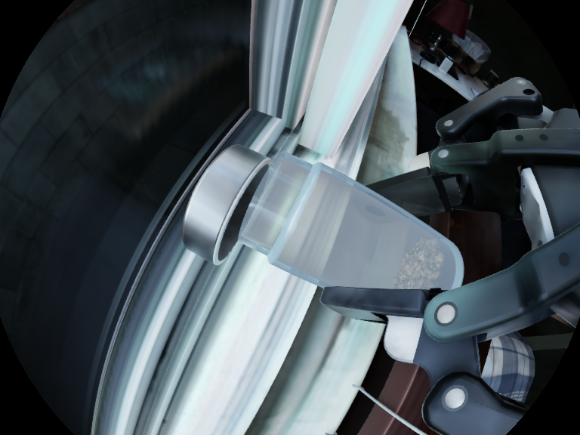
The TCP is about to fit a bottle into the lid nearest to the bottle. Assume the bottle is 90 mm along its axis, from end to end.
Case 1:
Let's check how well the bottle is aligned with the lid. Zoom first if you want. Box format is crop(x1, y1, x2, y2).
crop(140, 40, 470, 370)
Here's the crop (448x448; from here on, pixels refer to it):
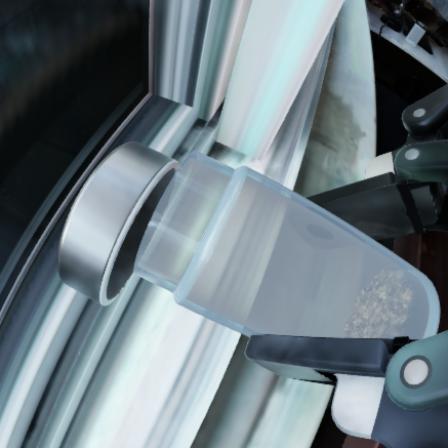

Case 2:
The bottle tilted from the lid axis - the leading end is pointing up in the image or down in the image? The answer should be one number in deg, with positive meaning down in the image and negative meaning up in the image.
0.5

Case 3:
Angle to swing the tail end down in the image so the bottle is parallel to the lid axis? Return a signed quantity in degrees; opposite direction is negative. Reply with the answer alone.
0.5

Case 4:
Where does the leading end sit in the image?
(166, 212)

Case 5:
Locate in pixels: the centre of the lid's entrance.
(142, 234)

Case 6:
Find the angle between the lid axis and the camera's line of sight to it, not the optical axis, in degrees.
80.7°

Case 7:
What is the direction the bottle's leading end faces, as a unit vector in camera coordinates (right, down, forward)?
[-0.90, -0.44, -0.03]

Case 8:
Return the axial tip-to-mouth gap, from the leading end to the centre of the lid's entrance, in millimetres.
2.8 mm

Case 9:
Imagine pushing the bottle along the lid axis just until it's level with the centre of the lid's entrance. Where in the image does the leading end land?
(157, 208)

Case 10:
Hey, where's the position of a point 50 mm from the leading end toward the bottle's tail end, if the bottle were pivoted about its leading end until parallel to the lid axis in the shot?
(315, 288)
